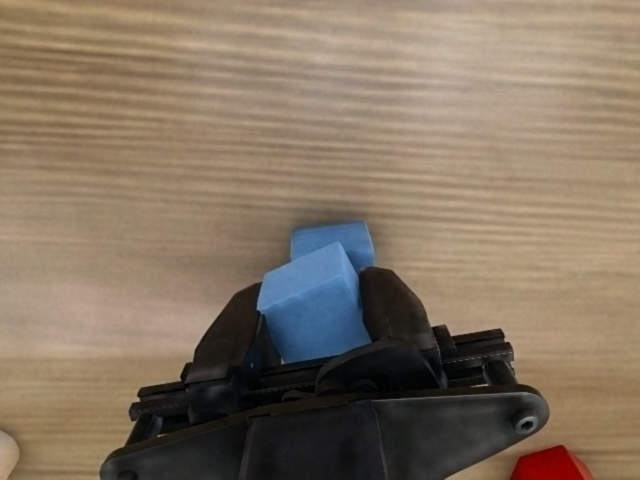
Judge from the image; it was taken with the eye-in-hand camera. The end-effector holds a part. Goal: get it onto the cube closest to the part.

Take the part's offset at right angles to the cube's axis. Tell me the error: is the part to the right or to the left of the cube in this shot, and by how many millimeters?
To the left, 6.0 millimeters
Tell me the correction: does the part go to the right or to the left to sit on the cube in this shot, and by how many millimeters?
To the right, 6.0 millimeters
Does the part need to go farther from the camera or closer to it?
Farther from the camera, by 2.4 mm.
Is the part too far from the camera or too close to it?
Too close to the camera, by 2.4 mm.
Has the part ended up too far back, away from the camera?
No
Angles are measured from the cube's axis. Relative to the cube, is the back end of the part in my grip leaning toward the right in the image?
No
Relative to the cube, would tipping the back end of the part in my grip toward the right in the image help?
Yes
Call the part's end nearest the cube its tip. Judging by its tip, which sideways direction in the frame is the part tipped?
Right
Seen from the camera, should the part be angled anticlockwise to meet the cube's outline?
No
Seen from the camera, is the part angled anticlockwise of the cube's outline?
Yes
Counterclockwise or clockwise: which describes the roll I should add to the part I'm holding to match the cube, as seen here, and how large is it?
Clockwise, 21°.
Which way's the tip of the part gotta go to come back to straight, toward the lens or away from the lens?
Toward
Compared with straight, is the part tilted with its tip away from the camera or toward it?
It's tilted with its tip away from the camera.
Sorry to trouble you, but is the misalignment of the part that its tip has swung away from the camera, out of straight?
Yes
